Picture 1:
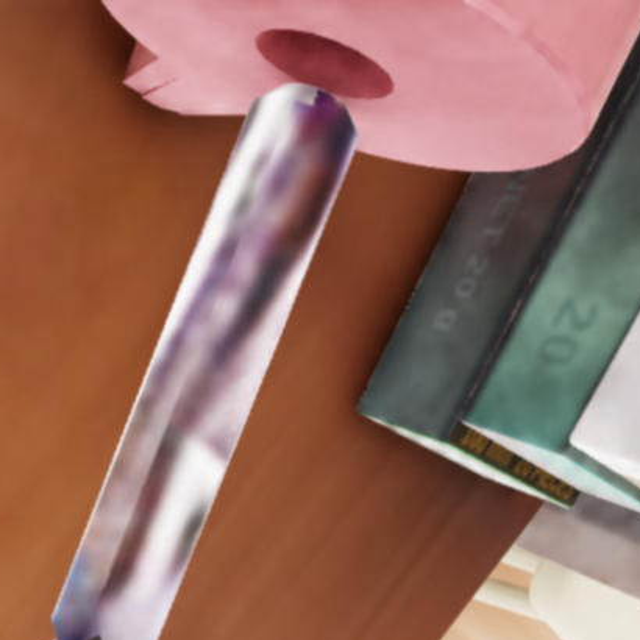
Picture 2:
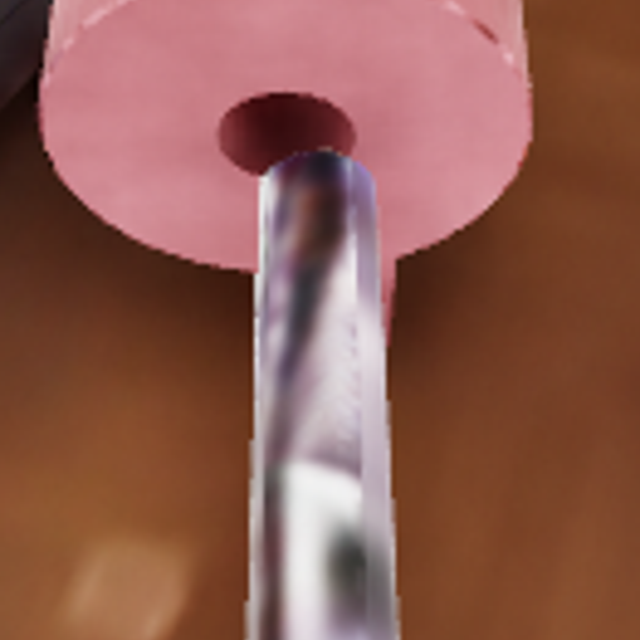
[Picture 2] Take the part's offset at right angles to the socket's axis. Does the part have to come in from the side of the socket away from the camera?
Yes
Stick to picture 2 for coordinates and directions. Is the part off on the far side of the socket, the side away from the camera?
Yes
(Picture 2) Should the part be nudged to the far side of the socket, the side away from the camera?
No
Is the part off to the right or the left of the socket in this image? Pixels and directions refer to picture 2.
The right
